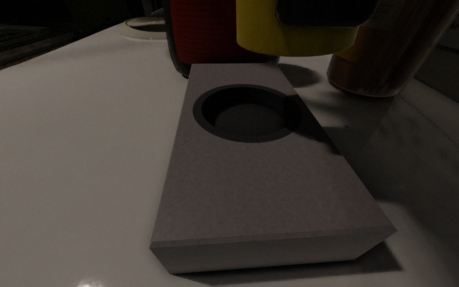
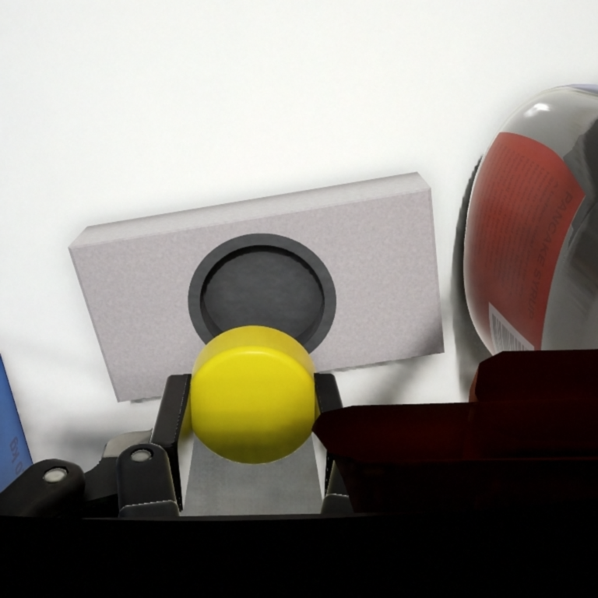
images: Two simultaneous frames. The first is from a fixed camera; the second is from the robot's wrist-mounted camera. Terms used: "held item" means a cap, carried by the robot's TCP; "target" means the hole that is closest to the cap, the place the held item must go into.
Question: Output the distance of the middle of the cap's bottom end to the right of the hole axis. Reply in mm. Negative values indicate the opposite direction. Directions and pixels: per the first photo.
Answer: 14.1

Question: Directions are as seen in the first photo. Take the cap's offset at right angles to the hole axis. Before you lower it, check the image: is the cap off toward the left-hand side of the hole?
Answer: No

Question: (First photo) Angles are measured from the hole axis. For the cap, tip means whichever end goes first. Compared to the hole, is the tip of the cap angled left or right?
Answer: Right.

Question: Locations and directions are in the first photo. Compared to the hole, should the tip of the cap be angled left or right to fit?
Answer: Left.
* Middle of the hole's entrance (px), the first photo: (246, 107)
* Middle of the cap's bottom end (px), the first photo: (291, 39)
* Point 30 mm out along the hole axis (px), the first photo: (252, 37)
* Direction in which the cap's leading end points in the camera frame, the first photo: [0.05, 0.74, 0.68]
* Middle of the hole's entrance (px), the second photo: (262, 304)
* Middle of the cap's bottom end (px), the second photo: (254, 383)
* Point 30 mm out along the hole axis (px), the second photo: (259, 343)
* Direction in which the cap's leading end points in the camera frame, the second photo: [-0.01, -0.34, 0.94]
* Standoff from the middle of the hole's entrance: 30.4 mm
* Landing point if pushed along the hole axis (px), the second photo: (258, 339)
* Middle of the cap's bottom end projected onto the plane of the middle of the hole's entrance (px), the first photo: (275, 110)

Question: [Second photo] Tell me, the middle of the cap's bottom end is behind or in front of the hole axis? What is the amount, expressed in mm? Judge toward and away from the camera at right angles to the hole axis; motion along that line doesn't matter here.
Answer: 14.1 mm behind
